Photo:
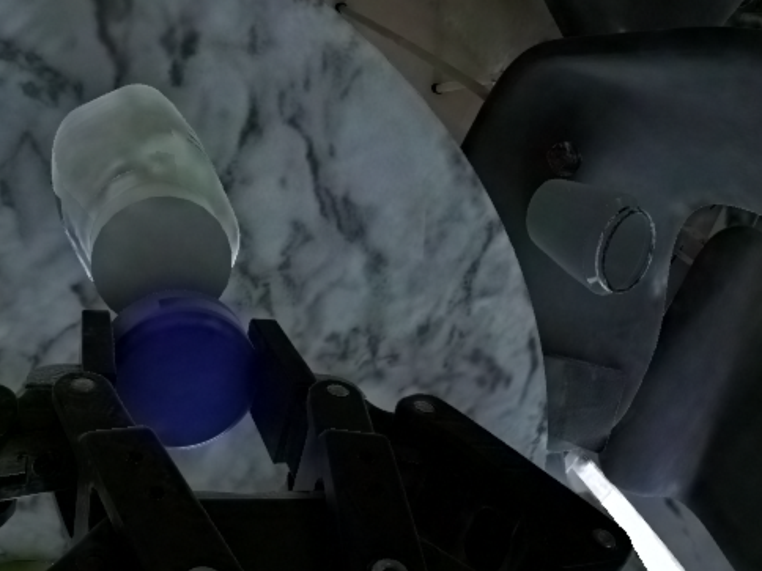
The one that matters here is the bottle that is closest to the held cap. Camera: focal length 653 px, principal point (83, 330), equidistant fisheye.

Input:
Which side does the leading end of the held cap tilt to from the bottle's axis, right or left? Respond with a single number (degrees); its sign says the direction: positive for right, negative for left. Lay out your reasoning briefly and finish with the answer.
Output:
Leading end at (173, 356)
10 mm back along its center line: (178, 375)
If it were straight, that would be at (178, 375)
The difference has a component of 0.5 px right
At about 3.94 px/mm, that's 0.5 / 3.94 = 0.1 mm
Its back end leans asin(0.1 / 10) = 1° that way, so its leading end points left
Final answer: -1
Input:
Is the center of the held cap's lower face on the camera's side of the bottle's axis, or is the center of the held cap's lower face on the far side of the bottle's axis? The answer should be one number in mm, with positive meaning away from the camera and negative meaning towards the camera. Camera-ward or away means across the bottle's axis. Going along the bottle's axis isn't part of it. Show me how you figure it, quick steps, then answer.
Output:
Leading end at (173, 356), bottle at (162, 264)
Gap along the axis ≈ 2.8 mm
Pushed straight on, it lands at (172, 351)
Its miss has a component of 86.9 px away from the camera
Scale that way ≈ 3.46 px/mm
Offset = 86.9 / 3.46 = 25.1 mm
Final answer: +25.1
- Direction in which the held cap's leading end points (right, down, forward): [0.00, -0.44, 0.90]
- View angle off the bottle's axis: 21 deg
